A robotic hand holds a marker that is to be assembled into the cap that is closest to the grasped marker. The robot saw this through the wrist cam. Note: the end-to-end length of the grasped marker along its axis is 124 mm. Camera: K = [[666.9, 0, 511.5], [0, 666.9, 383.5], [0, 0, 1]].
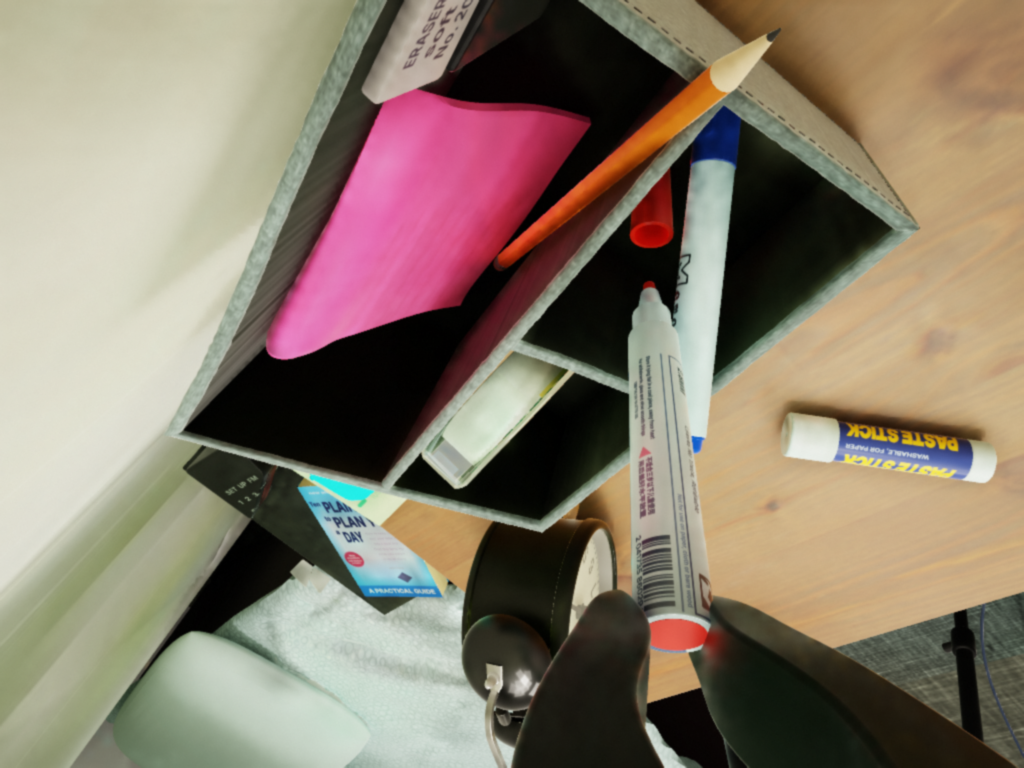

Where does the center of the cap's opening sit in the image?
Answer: x=651, y=235
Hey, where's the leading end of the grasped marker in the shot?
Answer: x=649, y=284
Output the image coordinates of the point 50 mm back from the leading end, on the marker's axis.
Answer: x=656, y=385
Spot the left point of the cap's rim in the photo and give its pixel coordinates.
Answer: x=634, y=235
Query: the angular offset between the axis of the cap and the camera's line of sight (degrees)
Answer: 53°
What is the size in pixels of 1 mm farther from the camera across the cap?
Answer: 1.7
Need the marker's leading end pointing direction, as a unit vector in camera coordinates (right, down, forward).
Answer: [0.11, -0.68, 0.72]
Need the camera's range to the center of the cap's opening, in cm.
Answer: 24.9 cm
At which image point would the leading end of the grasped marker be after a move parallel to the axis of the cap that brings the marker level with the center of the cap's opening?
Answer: x=649, y=229
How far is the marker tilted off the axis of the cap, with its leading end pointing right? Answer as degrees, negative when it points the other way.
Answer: -3
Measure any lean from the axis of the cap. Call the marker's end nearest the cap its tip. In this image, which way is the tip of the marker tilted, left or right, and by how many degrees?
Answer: Left, 3 degrees
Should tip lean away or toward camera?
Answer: toward
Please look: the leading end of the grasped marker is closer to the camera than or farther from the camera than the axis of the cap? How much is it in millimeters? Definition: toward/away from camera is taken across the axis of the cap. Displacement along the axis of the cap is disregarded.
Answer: closer, 3.5 mm
